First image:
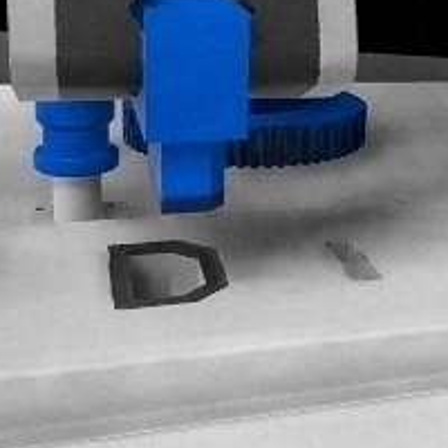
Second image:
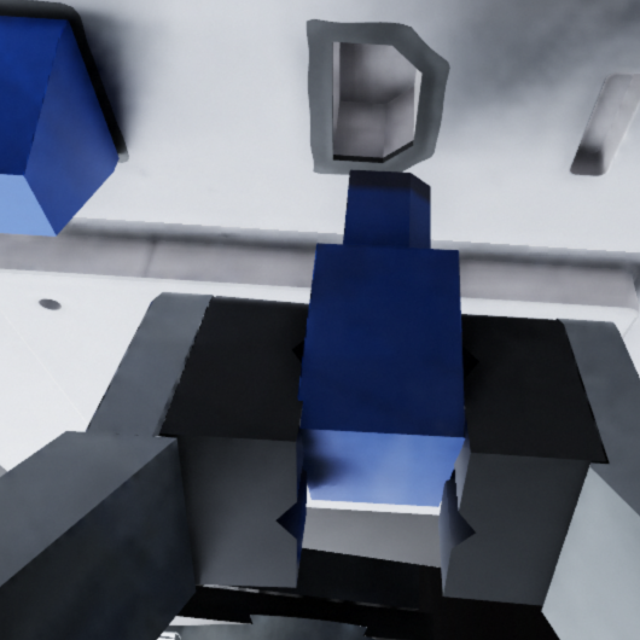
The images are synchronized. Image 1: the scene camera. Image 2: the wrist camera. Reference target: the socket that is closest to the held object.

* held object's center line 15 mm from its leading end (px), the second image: (382, 350)

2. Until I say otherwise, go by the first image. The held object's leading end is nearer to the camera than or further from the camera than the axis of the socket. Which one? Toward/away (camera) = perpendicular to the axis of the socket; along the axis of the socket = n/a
nearer

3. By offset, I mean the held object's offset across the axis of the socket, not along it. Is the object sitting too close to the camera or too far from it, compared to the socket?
Too close
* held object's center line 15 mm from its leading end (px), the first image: (186, 83)

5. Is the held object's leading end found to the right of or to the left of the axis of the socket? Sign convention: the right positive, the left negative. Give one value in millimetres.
2.6

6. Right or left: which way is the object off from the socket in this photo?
It's off to the right.
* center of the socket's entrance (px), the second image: (375, 109)
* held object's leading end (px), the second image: (388, 219)
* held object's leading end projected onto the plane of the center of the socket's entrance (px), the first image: (185, 280)

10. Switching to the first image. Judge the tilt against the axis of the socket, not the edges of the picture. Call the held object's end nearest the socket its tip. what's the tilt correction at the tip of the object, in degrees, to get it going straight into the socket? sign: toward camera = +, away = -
+2°

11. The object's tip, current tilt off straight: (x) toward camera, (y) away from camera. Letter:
y
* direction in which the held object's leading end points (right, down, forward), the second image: [0.05, -0.78, 0.62]
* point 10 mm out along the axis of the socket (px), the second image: (370, 174)
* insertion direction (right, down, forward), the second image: [0.04, -0.76, 0.65]
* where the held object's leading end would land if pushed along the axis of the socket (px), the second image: (391, 134)
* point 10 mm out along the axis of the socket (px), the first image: (166, 203)
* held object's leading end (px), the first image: (185, 190)
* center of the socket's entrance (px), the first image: (166, 270)
